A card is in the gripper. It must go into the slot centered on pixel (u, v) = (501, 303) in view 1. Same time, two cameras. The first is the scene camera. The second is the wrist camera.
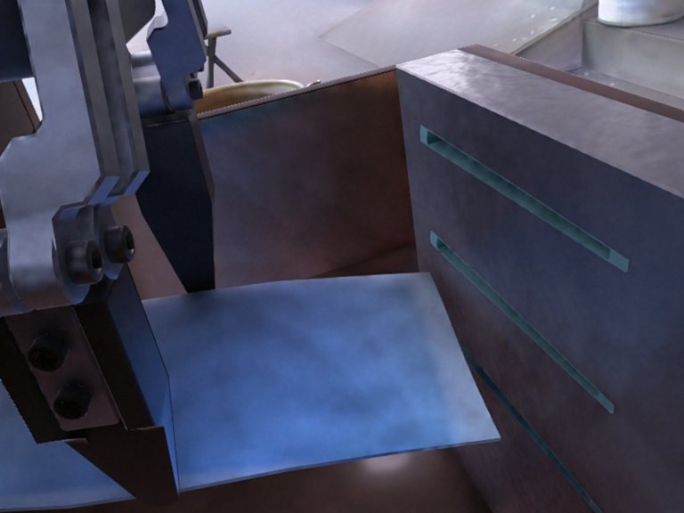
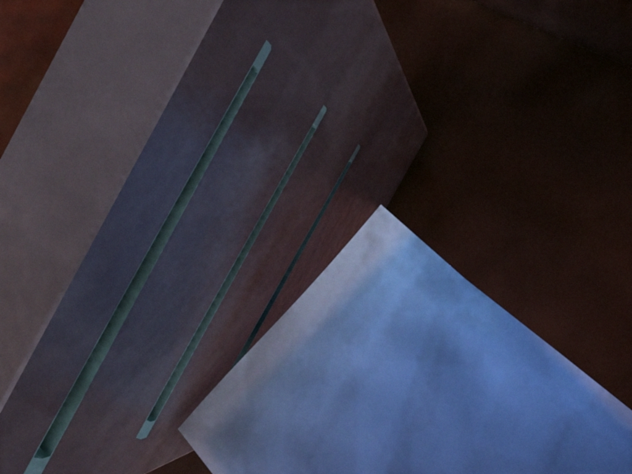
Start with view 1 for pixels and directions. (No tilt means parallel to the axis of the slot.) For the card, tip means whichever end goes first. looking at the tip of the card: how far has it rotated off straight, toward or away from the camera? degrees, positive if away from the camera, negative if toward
-8°

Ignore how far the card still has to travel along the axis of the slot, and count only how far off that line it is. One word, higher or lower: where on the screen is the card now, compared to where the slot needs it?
lower

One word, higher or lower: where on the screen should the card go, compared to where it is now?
higher

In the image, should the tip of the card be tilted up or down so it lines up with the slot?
up

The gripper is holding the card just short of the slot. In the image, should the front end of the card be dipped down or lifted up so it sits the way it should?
up

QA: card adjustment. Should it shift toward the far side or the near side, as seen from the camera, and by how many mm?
Near side, 11.6 mm

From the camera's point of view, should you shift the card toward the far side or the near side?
The near side
